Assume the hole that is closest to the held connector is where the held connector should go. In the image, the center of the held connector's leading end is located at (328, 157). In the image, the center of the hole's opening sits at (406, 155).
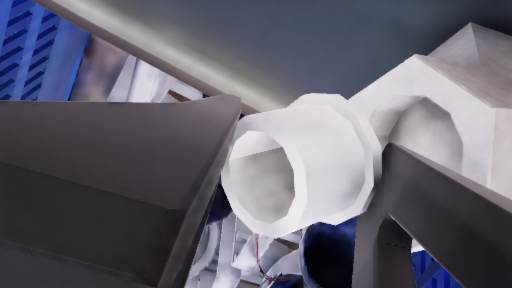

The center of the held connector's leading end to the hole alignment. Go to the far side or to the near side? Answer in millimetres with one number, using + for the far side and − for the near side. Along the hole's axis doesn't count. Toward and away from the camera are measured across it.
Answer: -3.1
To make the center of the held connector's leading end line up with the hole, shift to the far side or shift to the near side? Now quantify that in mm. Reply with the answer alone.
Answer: 3.1 mm to the near side
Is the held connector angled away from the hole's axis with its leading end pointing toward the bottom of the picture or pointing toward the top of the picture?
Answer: up
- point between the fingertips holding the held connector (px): (302, 151)
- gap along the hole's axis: 20.0 mm
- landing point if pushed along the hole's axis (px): (393, 155)
